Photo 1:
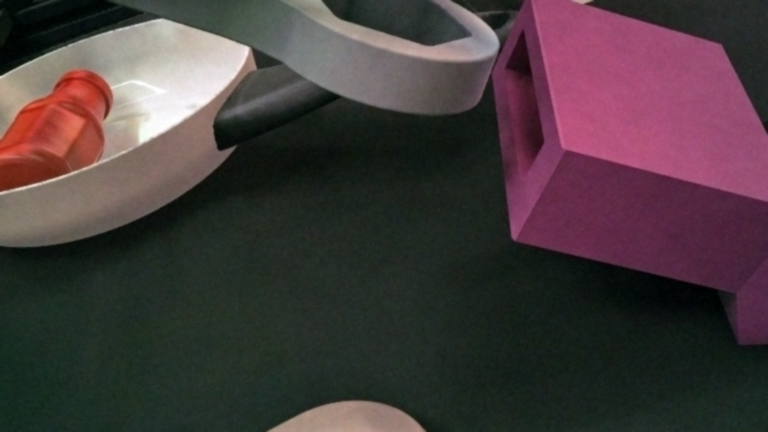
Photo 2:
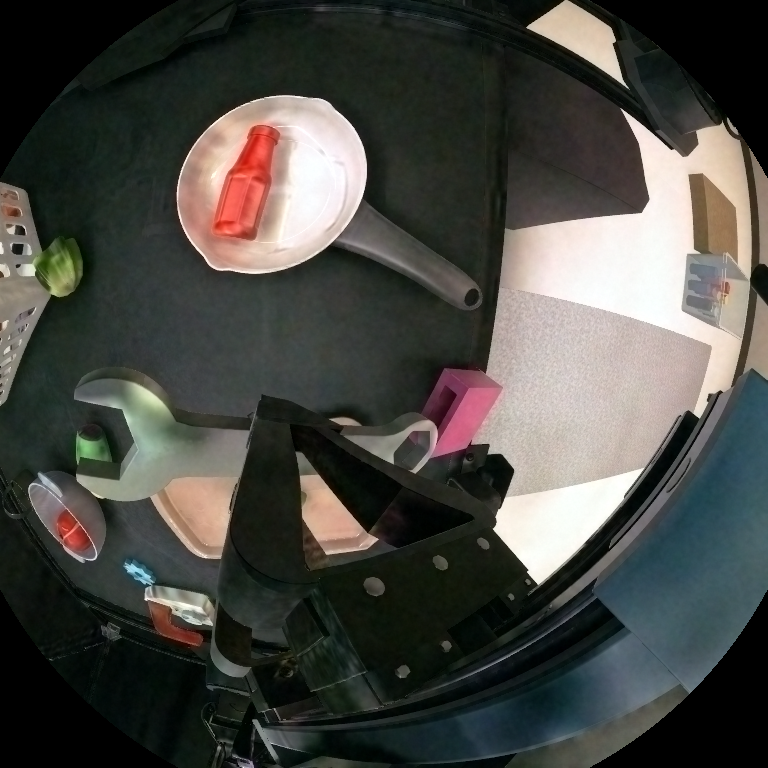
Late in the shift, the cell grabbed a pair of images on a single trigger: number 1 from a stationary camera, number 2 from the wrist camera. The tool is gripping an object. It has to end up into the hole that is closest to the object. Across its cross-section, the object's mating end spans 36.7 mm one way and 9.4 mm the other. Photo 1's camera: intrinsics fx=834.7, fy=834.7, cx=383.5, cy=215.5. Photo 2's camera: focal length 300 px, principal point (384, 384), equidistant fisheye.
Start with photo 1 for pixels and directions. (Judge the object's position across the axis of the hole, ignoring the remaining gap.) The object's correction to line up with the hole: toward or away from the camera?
Away
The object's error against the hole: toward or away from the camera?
Toward
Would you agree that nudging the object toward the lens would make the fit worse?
Yes
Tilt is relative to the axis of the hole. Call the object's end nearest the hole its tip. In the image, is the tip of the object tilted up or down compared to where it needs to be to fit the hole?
down
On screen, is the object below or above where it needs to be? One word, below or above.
above
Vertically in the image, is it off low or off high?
High
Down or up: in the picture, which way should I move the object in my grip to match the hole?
down
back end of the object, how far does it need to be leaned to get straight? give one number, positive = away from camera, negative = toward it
-7°
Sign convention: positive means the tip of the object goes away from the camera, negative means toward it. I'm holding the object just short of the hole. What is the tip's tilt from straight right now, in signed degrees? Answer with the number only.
-7
